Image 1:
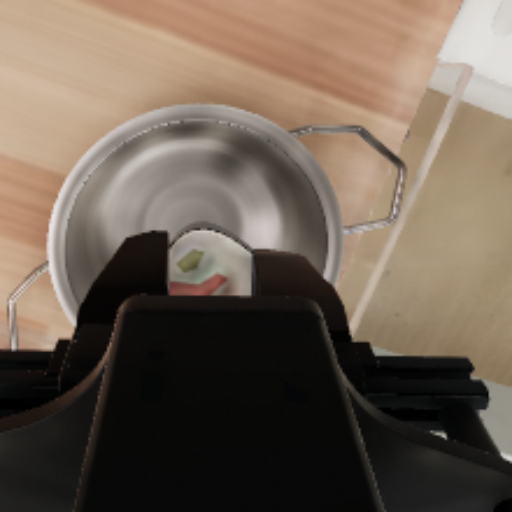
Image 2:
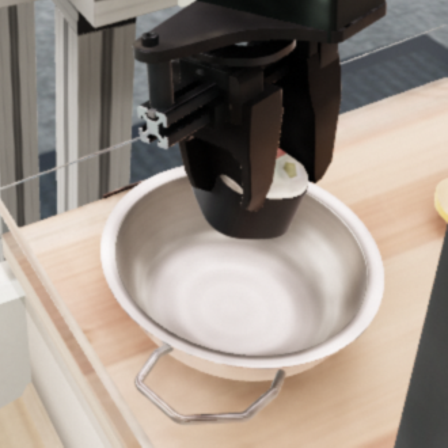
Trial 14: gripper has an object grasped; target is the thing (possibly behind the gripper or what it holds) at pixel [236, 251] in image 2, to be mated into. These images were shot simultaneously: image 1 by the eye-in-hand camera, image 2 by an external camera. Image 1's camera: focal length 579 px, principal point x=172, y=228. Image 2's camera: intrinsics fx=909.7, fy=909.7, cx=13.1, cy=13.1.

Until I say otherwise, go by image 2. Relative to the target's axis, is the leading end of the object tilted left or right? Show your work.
Leading end at x=239, y=202
10 mm back along its center line: x=247, y=182
If it were straight, that would be at x=241, y=180
The difference has a component of 6.4 px right
At about 3.15 px/mm, that's 6.4 / 3.15 = 2.0 mm
Its tail end leans asin(2.0 / 10) = 12° that way, so its leading end points left
=> Left
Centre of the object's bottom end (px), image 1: x=205, y=283
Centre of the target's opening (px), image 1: x=197, y=255
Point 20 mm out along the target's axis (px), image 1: x=202, y=278
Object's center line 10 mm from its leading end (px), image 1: x=205, y=290
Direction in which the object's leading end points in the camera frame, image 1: [0.05, -0.10, 0.99]
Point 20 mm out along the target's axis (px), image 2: x=240, y=209
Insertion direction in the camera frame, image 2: [0.06, 0.85, 0.52]
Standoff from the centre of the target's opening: 23.0 mm
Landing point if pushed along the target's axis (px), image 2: x=235, y=252
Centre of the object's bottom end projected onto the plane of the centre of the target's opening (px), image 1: x=199, y=256
